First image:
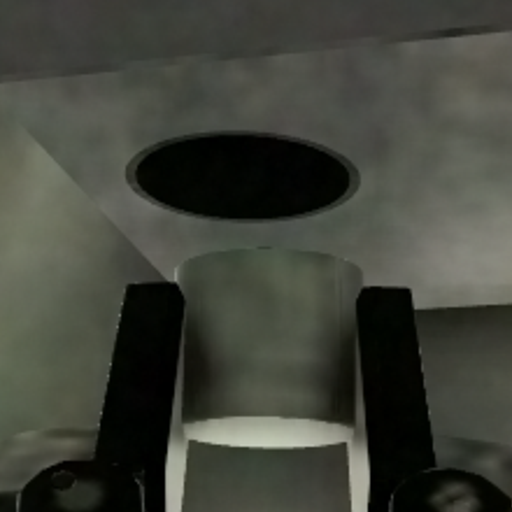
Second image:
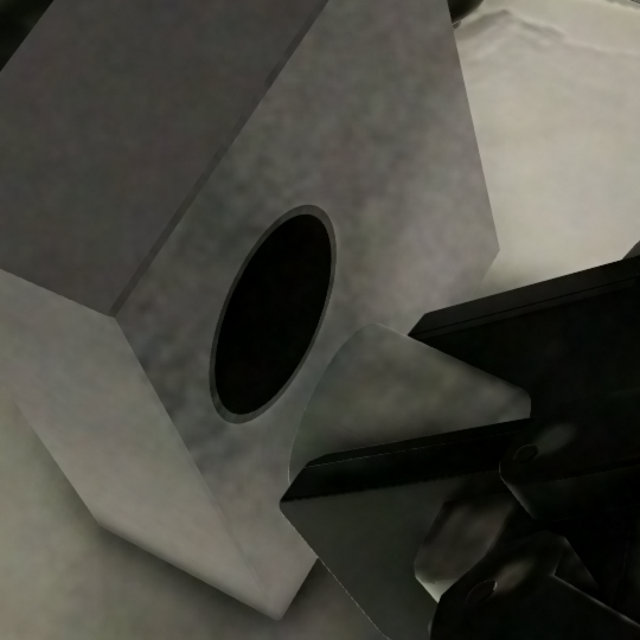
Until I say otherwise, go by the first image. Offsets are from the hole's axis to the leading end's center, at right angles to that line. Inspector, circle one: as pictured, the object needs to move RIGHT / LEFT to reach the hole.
Left
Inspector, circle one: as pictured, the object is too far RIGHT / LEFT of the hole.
Right
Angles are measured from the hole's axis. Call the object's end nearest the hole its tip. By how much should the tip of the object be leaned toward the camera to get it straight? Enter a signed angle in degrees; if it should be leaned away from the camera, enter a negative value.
-4°
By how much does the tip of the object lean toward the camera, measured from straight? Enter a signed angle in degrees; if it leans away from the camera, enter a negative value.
4°
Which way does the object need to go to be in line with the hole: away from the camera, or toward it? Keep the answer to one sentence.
It needs to go toward the camera.
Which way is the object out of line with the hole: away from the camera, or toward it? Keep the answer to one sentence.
It is out of line away from the camera.
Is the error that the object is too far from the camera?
Yes
